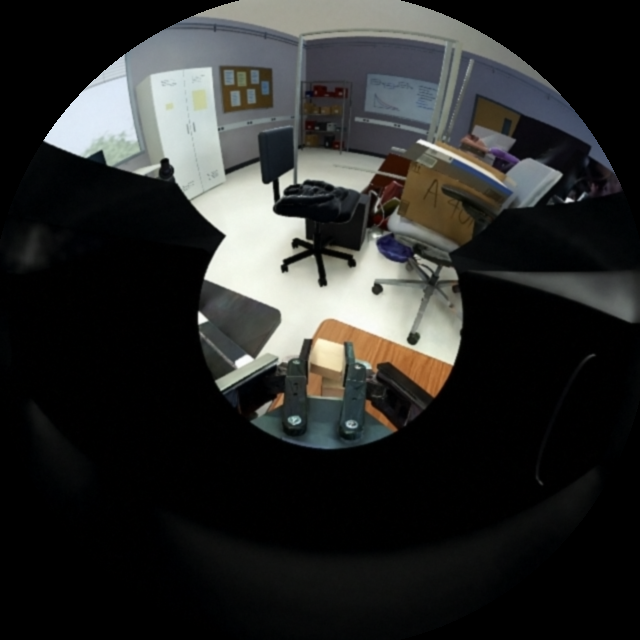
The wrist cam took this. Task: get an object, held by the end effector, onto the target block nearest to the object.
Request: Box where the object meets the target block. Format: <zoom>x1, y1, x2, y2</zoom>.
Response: <zoom>260, 300, 370, 410</zoom>
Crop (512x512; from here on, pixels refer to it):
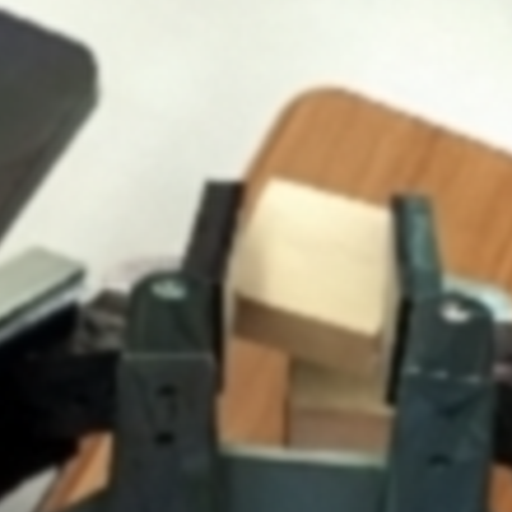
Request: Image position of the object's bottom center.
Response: (316, 297)
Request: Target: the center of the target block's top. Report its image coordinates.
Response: (365, 340)
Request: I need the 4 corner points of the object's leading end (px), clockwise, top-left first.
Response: (268, 223), (409, 262), (369, 380), (216, 334)
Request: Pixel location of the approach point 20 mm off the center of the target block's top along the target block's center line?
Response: (375, 295)
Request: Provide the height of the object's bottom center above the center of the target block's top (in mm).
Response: 9.6 mm
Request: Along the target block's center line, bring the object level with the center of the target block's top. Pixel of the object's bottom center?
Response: (313, 319)
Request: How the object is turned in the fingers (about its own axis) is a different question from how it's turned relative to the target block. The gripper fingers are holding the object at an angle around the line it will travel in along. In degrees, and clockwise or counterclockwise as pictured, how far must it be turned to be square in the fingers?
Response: 15 degrees, counterclockwise
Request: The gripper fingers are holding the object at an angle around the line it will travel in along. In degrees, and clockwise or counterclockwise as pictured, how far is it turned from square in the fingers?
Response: 15 degrees, clockwise
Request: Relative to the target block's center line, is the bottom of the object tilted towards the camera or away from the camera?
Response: towards
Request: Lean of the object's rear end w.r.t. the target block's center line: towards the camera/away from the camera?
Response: away
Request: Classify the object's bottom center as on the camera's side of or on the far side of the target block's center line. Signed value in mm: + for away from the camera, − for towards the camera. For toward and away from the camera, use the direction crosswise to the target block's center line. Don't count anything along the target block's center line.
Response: +2.8
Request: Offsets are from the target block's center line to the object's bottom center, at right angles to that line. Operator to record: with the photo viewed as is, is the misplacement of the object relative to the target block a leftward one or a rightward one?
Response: Leftward
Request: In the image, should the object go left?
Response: No
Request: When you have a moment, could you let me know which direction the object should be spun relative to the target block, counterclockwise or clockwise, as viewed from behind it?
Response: Counterclockwise
